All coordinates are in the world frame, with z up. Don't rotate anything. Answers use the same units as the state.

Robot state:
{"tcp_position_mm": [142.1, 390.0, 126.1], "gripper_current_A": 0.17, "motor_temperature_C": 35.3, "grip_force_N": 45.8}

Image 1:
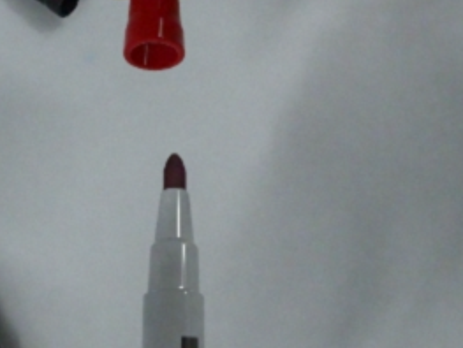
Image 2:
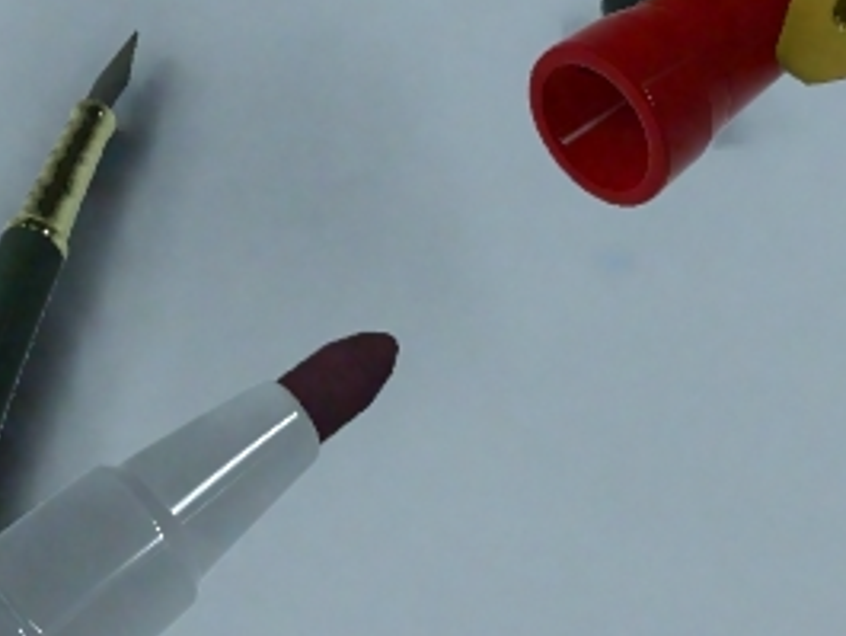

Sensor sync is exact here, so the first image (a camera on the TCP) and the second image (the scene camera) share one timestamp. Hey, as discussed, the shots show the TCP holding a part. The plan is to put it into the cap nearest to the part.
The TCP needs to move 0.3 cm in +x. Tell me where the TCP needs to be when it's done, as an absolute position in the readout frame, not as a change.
[145.1, 390.0, 126.1]
